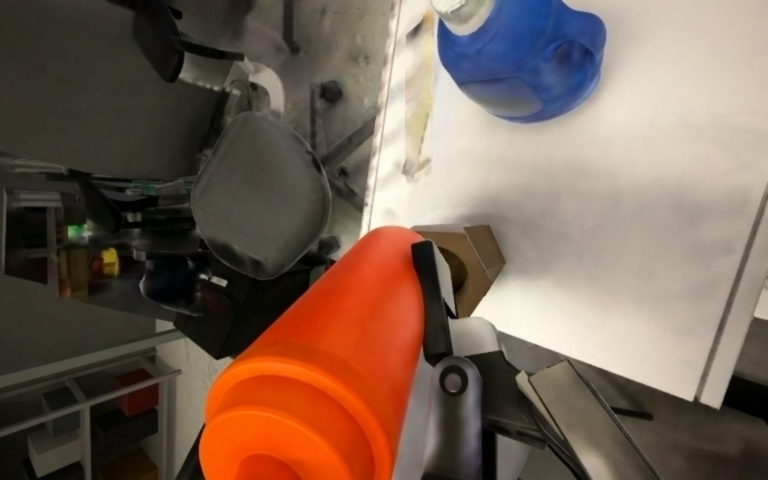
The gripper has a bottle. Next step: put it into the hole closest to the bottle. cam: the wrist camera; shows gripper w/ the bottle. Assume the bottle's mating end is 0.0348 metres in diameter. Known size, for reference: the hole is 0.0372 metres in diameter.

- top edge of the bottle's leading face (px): (393, 224)
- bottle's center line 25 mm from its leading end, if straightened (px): (381, 281)
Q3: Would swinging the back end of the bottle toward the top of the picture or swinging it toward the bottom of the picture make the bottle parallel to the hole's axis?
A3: up
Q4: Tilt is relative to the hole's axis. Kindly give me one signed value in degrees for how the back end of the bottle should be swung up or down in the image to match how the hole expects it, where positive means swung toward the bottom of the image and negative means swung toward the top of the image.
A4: -9.9°
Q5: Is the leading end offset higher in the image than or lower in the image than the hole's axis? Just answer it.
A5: higher
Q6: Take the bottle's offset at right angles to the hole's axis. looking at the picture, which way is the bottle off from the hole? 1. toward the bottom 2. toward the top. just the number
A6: 2
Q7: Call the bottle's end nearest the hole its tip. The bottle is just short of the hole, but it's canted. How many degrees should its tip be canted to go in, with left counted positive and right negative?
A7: +1.6°
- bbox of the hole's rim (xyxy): [398, 246, 469, 315]
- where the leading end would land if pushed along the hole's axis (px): (410, 249)
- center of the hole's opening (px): (433, 281)
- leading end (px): (394, 266)
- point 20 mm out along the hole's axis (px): (430, 290)
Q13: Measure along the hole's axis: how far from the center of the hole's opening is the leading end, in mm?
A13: Unclear from nearly end-on: roughly 44 to 64 mm. A look from the side would settle it.
